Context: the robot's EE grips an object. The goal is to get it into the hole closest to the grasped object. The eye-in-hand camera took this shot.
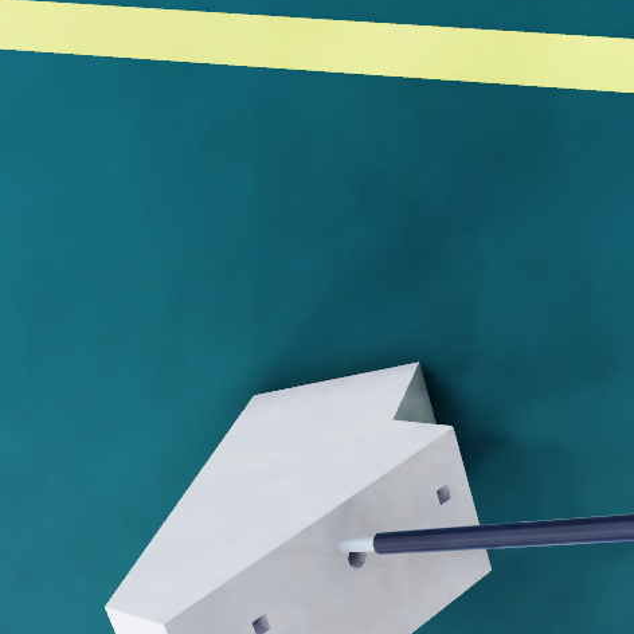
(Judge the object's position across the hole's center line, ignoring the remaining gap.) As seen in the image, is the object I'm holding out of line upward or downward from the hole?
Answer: upward
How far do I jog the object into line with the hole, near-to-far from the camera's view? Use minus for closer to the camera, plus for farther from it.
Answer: +7 mm
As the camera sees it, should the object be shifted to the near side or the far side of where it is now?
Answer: the far side
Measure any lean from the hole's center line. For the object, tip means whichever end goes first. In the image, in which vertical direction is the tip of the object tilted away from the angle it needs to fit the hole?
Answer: Down
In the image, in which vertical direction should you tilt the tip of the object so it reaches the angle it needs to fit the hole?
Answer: Up
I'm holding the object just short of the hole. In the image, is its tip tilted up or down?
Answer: Down
